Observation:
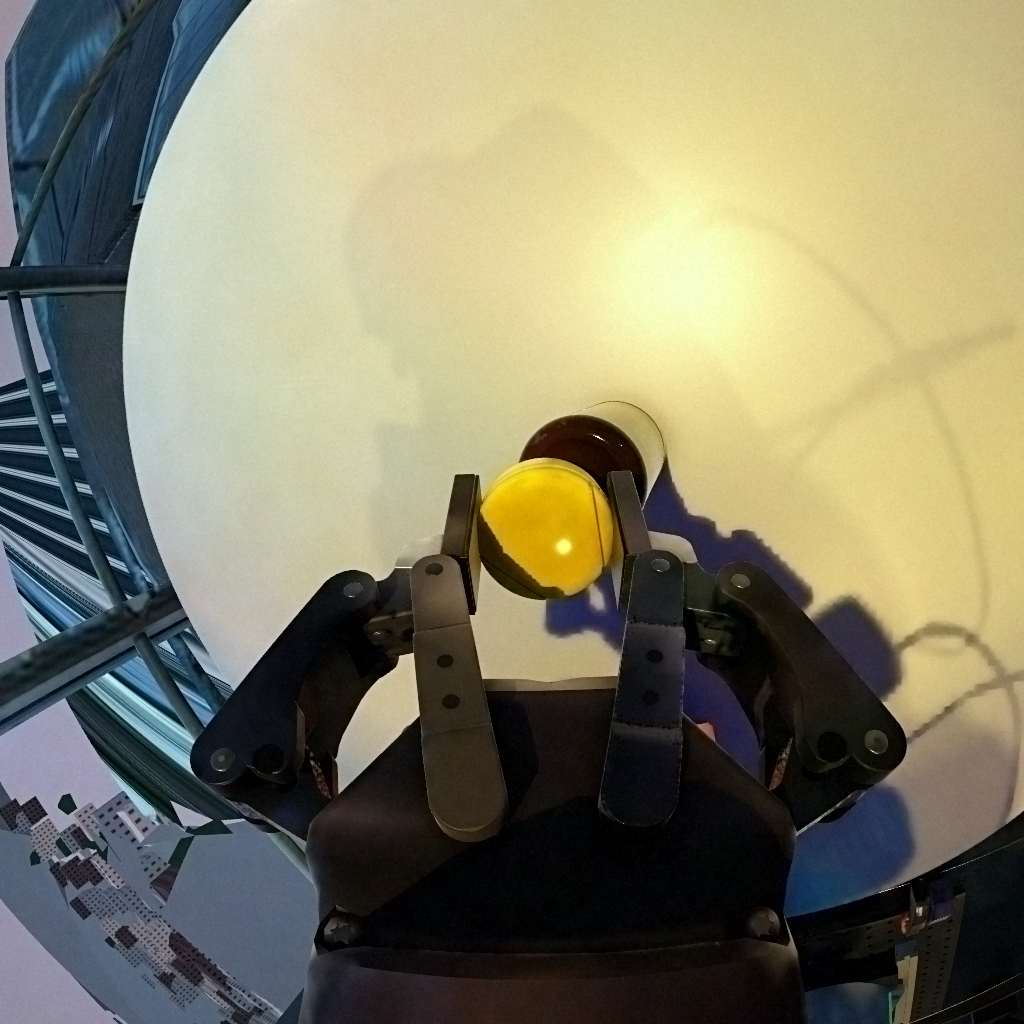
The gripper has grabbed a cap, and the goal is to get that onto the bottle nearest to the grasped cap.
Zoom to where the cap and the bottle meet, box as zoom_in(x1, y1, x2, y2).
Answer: zoom_in(450, 390, 670, 610)
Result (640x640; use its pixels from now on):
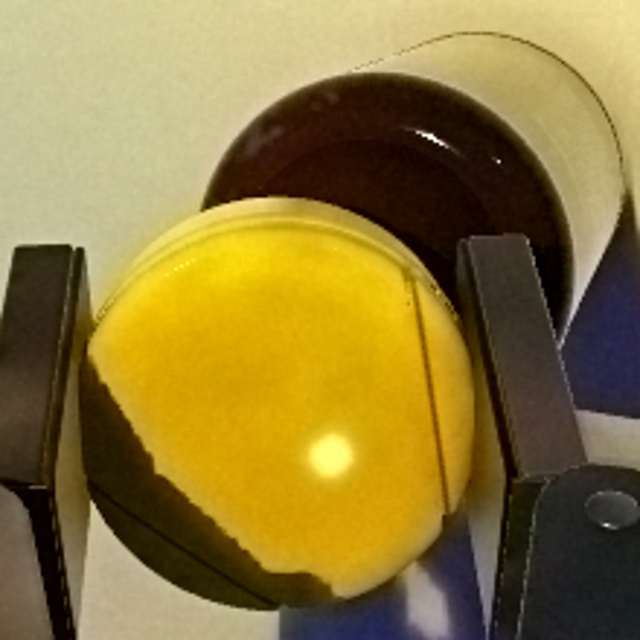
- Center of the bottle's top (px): (324, 318)
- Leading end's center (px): (277, 381)
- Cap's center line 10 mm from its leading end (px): (277, 411)
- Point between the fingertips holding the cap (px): (273, 315)
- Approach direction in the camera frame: [0.36, -0.27, 0.89]
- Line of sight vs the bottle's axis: 21.5°
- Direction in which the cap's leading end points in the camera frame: [0.06, -0.28, 0.96]
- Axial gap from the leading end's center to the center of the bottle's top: 10.5 mm
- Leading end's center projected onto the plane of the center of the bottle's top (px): (305, 354)

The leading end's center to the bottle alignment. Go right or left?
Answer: Right

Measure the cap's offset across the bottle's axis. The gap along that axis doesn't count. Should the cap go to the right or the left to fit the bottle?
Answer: It should go to the right.

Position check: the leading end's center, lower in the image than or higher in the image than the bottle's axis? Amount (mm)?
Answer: 4.4 mm lower

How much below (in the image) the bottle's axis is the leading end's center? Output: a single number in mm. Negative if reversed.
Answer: 4.4

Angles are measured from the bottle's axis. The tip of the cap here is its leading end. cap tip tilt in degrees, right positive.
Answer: -17.5

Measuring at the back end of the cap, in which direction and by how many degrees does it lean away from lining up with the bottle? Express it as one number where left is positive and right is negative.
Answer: -17.5°

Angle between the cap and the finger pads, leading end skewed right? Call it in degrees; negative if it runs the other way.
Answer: 1.0
